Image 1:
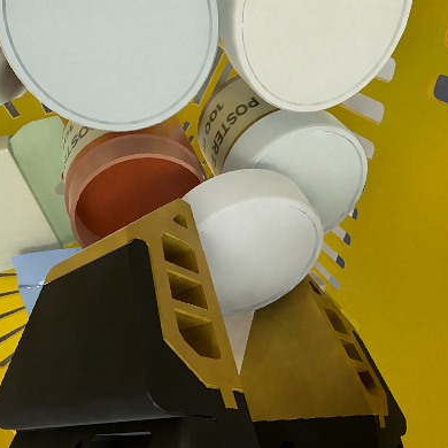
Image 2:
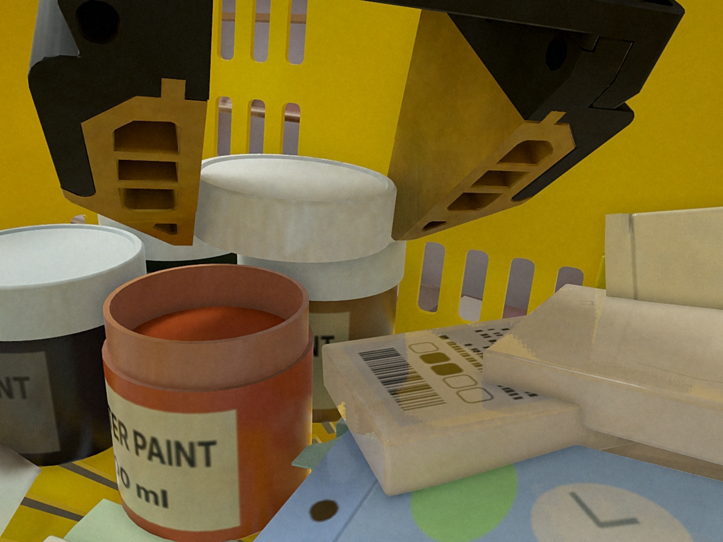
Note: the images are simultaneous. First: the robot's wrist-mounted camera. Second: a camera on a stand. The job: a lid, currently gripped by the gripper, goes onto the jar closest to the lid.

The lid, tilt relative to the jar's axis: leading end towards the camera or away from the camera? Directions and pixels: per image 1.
Towards

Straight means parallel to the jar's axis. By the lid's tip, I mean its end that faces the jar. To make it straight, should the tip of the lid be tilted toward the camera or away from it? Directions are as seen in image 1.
The tip should be tilted 3° away from the camera.

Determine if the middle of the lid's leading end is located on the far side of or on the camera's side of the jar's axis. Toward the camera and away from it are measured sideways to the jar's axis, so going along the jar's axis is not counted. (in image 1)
Far side

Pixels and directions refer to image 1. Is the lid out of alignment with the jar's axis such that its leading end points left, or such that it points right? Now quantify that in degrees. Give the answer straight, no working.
1° left

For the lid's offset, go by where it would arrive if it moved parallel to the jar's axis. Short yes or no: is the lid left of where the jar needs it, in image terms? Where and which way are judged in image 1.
No

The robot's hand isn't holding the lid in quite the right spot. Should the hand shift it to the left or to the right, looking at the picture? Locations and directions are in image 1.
It should shift it to the left.
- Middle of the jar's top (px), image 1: [145, 217]
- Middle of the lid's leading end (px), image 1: [234, 234]
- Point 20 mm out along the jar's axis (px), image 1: [155, 254]
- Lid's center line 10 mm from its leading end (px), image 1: [244, 254]
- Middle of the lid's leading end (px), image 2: [291, 228]
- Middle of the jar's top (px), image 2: [209, 297]
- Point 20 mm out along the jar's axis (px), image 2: [205, 219]
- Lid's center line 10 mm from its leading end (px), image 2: [294, 192]
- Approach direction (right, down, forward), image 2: [-0.04, 0.93, 0.35]
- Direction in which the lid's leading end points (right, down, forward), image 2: [-0.10, 0.93, 0.36]
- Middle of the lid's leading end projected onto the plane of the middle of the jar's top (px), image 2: [291, 267]
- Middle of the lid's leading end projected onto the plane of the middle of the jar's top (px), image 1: [224, 215]
